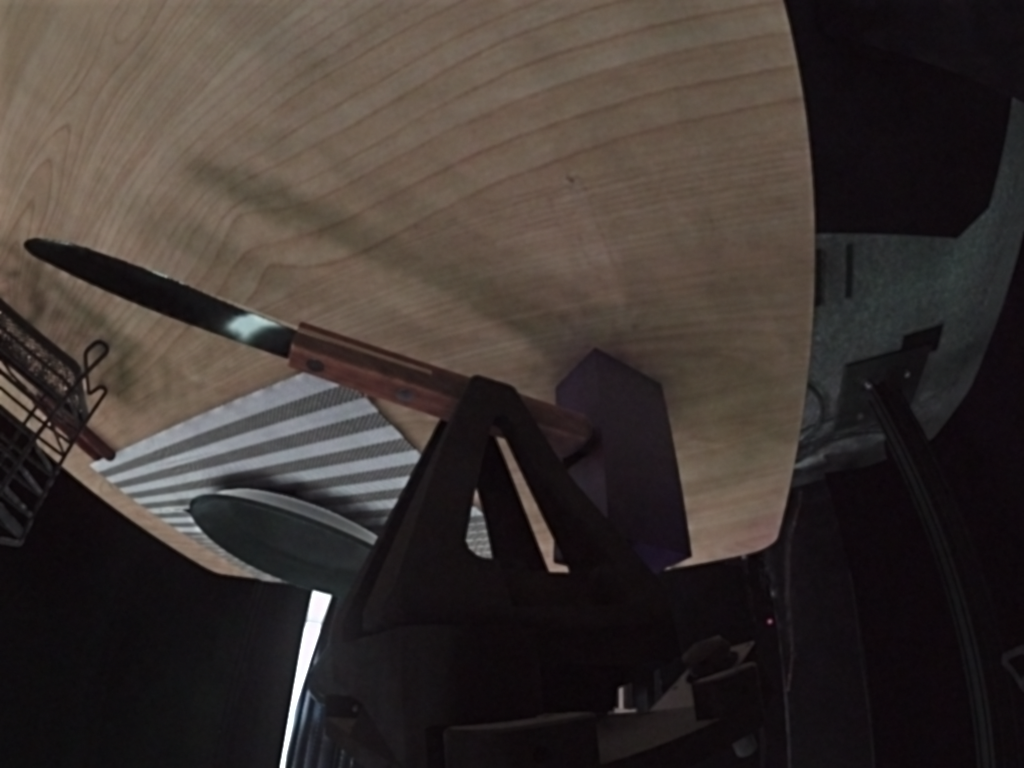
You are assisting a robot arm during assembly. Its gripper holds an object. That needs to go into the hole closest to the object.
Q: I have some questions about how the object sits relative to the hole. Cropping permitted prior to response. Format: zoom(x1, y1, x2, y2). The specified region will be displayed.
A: zoom(520, 380, 620, 480)
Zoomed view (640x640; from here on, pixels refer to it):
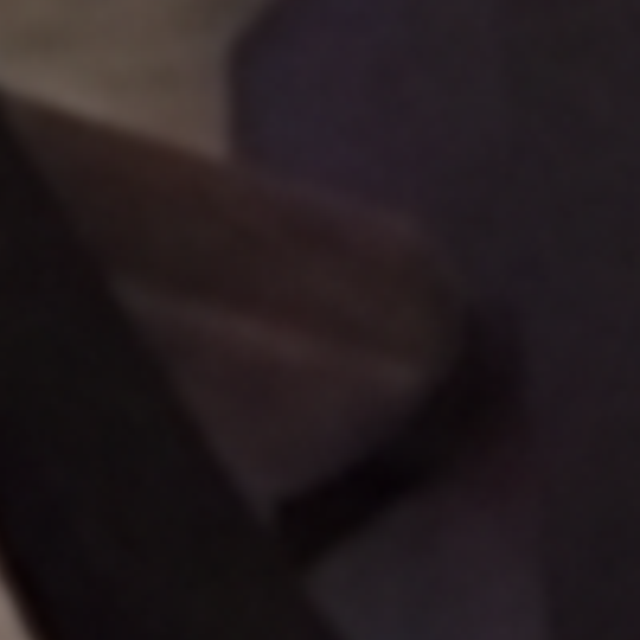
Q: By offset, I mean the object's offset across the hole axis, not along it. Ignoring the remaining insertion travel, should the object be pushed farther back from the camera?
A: Yes.
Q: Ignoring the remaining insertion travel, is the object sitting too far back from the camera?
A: No.
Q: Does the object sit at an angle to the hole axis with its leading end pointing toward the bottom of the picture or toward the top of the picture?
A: up
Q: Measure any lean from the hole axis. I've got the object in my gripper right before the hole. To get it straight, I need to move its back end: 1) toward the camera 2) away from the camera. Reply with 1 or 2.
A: 2
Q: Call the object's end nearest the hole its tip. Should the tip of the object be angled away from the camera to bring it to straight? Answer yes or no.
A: no
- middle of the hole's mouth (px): [363, 443]
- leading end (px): [395, 375]
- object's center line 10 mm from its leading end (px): [244, 327]
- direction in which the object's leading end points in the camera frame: [0.87, 0.31, 0.39]
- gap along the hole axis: 1.8 mm
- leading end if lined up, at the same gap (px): [338, 432]
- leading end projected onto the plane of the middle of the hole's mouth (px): [420, 386]
